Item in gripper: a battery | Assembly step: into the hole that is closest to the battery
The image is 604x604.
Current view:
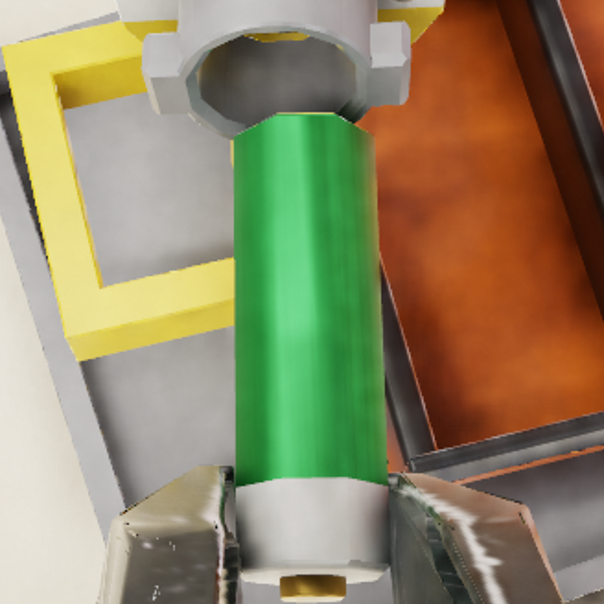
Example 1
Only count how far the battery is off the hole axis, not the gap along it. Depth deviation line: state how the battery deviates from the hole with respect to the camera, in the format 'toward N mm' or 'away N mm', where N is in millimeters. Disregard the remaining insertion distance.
away 5 mm
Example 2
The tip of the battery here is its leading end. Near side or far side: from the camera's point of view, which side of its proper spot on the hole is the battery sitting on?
Far side
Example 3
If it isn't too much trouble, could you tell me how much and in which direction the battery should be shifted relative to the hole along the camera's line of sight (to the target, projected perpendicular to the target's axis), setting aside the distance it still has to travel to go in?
5 mm toward the camera
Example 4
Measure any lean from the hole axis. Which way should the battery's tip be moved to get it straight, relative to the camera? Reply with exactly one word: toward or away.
away
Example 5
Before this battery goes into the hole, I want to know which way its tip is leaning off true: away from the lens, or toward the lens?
Toward the lens
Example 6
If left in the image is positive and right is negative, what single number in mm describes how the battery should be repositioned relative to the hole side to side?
+3 mm
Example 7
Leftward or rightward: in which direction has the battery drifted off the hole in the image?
Rightward
